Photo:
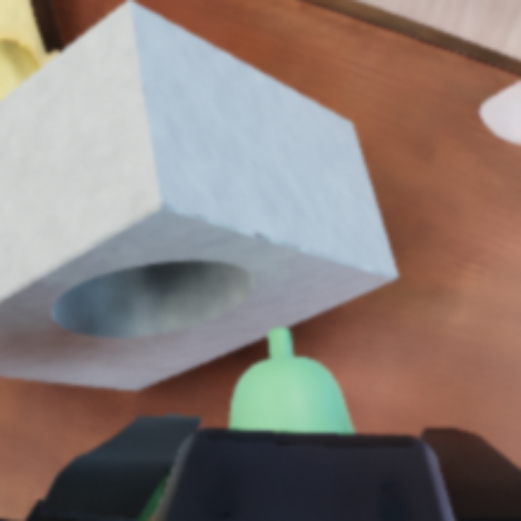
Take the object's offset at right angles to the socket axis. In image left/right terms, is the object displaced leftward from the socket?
No
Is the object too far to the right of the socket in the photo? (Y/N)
Y
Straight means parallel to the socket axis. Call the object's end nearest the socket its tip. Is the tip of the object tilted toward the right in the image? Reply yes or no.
yes
